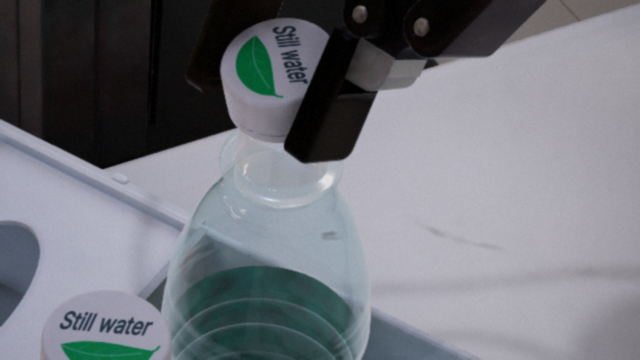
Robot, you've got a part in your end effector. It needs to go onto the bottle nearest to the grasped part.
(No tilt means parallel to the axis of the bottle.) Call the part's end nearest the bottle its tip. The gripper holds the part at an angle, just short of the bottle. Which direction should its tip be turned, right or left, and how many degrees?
Left, 13 degrees
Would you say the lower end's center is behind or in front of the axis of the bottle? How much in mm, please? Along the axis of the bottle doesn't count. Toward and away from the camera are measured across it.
behind, 1.8 mm
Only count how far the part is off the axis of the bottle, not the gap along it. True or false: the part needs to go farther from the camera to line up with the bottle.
False
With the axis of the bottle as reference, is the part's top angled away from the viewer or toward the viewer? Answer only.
toward
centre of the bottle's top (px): [285, 119]
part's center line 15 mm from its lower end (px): [278, 60]
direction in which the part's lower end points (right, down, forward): [0.14, 0.61, 0.78]
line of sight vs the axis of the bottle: 48 degrees
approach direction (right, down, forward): [-0.08, 0.72, 0.69]
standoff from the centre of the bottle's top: 6.8 mm
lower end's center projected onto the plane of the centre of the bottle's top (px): [285, 115]
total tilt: 15 degrees
